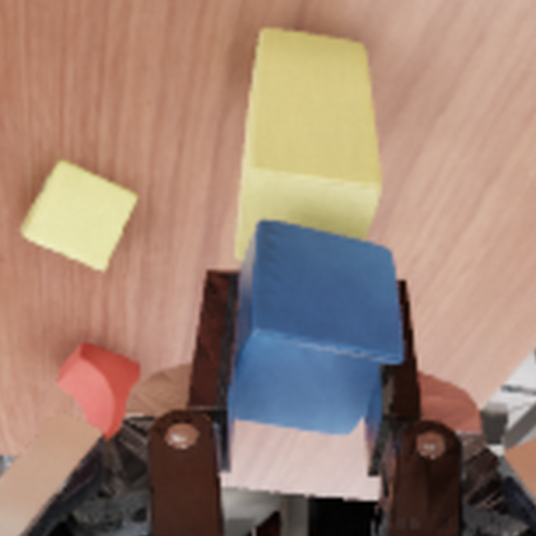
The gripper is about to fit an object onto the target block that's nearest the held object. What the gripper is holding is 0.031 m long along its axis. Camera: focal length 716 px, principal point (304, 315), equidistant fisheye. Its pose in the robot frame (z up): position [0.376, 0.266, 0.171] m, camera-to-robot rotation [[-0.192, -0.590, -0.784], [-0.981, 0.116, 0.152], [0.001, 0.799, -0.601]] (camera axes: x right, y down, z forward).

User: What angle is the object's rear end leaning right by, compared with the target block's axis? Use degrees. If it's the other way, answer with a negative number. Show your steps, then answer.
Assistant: Leading end at (306, 276)
30 mm back along its center line: (306, 388)
If it were straight, that would be at (306, 393)
The difference has a component of 0.5 px left
At about 5.09 px/mm, that's 0.5 / 5.09 = 0.1 mm
Its rear end leans asin(0.1 / 30) = 0° that way
Answer: 0

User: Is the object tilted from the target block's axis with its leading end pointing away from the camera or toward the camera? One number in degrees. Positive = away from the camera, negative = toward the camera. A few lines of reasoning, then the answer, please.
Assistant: Leading end at (306, 276)
30 mm back along its center line: (306, 388)
If it were straight, that would be at (306, 393)
The difference has a component of 4.6 px toward the camera
At about 2.61 px/mm, that's 4.6 / 2.61 = 1.8 mm
Its rear end leans asin(1.8 / 30) = 3° that way, so its leading end points away from the camera
Answer: 3

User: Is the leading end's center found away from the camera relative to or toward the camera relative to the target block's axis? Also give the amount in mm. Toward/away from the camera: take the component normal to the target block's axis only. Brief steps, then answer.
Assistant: Leading end at (306, 276), target block at (305, 228)
Gap along the axis ≈ 7.8 mm
Pushed straight on, it lands at (306, 250)
Its miss has a component of 22.0 px away from the camera
Scale that way ≈ 3.03 px/mm
Offset = 22.0 / 3.03 = 7.3 mm
Answer: Away, 7.3 mm

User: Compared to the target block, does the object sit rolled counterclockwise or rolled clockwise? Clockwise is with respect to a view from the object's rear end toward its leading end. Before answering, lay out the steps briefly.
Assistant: Across its leading end, its midline runs from (240, 262) to (369, 290)
Matched to the target block, that would run from (239, 268) to (371, 284)
So it's rolled about 8° clockwise
Answer: Clockwise

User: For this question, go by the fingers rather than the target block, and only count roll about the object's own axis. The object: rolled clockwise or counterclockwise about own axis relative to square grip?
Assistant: Clockwise

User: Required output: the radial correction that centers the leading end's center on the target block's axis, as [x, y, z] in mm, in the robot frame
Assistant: [7.2, -1.1, 0.0]

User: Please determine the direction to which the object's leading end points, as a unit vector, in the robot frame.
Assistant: [-0.06, 0.01, -1.00]

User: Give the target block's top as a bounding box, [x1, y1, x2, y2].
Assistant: [232, 171, 385, 277]

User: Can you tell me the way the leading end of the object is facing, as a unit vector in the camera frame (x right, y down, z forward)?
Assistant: [0.00, -0.76, 0.65]

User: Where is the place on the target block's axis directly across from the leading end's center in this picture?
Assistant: (305, 254)
